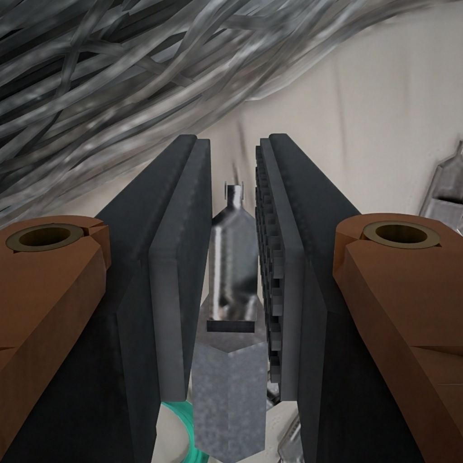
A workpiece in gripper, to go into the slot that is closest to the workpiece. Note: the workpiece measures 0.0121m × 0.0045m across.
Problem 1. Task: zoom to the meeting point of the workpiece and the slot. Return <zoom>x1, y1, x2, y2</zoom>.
<zoom>130, 130, 360, 360</zoom>
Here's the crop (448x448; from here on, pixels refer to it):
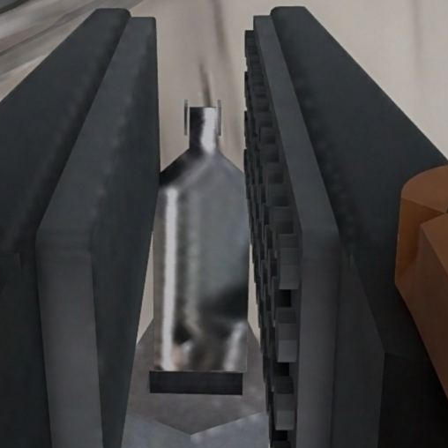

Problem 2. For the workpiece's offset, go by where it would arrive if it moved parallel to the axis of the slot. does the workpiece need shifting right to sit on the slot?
no

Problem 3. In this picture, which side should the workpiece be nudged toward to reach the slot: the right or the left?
It should be nudged toward the left.

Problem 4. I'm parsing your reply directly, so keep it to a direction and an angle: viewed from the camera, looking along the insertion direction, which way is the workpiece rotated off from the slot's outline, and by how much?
counterclockwise 3°

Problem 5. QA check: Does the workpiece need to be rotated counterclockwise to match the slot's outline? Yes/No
No

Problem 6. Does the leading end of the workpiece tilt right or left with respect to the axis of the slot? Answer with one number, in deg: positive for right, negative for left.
-1

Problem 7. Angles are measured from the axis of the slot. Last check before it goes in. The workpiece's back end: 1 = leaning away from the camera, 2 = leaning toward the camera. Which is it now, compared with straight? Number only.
1

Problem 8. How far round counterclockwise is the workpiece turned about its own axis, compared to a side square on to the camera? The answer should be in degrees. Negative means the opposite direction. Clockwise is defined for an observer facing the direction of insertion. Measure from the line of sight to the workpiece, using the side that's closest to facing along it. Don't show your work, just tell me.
+1

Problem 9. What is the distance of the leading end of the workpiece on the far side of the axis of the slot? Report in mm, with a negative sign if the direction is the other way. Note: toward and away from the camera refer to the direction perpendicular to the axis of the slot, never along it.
0
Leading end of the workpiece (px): [200, 363]
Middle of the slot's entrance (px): [194, 382]
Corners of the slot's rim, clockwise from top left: [149, 370], [243, 373], [243, 395], [145, 393]
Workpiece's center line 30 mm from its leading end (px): [202, 143]
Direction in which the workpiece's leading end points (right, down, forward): [-0.01, 0.95, 0.31]
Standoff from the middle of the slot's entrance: 3 mm
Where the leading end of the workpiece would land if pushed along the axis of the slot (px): [200, 380]
